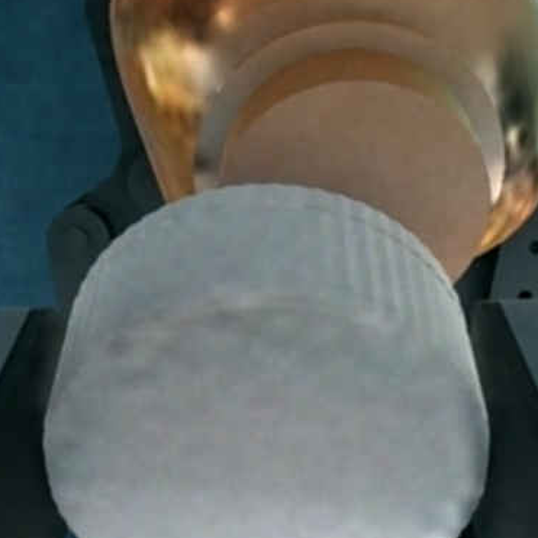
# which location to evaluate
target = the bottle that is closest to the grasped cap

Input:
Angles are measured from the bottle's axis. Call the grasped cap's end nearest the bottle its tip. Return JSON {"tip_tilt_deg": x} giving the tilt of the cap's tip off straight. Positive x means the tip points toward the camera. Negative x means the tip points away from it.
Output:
{"tip_tilt_deg": 4}
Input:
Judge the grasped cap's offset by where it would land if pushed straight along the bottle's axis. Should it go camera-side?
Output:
Yes.
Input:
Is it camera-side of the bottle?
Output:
No.
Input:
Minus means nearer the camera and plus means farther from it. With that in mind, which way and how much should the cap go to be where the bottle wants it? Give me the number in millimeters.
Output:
-2 mm
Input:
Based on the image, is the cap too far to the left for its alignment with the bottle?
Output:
Yes
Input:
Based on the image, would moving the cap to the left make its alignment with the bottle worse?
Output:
Yes
